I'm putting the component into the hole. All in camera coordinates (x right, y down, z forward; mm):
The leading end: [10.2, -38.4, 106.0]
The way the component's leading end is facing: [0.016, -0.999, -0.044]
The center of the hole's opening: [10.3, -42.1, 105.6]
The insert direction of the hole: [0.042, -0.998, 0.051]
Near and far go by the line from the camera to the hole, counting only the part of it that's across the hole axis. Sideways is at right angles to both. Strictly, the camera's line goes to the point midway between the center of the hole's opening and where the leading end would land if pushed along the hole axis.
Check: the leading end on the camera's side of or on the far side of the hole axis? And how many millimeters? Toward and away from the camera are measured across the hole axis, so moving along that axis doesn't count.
1 mm to the far side
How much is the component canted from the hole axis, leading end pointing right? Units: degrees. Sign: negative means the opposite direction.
-1
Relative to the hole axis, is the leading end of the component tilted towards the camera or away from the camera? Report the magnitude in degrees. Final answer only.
6° towards
